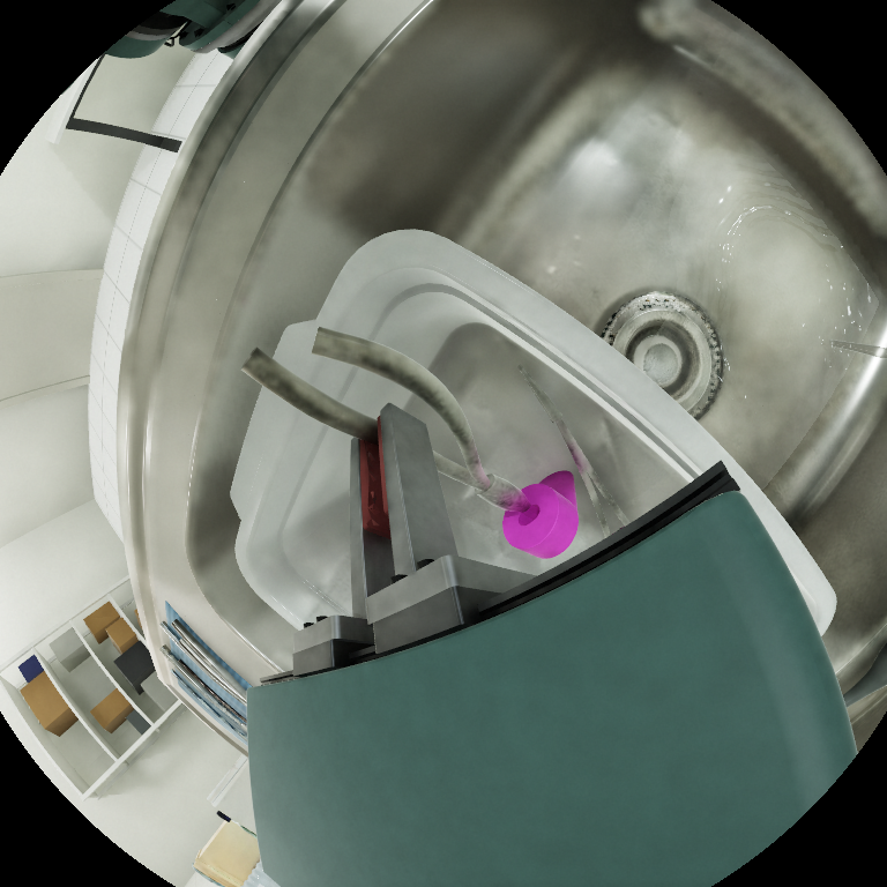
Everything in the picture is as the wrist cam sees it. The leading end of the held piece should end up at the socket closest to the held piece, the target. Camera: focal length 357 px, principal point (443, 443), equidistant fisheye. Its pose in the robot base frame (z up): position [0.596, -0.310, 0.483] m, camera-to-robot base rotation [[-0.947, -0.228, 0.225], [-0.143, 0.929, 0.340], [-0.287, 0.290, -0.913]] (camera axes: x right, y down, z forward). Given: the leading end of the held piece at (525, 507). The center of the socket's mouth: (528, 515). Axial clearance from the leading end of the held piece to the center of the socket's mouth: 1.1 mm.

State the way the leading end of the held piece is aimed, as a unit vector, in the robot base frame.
[-0.62, 0.49, -0.61]
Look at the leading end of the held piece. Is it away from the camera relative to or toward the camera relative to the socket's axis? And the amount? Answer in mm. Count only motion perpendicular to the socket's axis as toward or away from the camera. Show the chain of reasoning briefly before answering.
Leading end at (525, 507), socket at (528, 515)
Gap along the axis ≈ 1.1 mm
Pushed straight in, it lands at (526, 508)
Its miss has a component of 5.6 px away from the camera
Scale that way ≈ 1.39 px/mm
Offset = 5.6 / 1.39 = 4.0 mm
So: Away, 4.0 mm
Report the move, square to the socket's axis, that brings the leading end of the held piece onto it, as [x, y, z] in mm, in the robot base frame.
[-2.0, 1.6, 4.1]
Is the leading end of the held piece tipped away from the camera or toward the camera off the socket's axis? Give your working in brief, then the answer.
Leading end at (525, 507)
50 mm back along its center line: (461, 471)
If it were straight, that would be at (455, 466)
The difference has a component of 7.2 px toward the camera
At about 1.29 px/mm, that's 7.2 / 1.29 = 5.6 mm
Its rear end leans asin(5.6 / 50) = 6° that way, so its leading end points away from the camera
So: Away
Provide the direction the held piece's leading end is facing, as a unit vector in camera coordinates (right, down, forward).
[0.69, 0.42, 0.58]
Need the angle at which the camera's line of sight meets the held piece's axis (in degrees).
38 deg
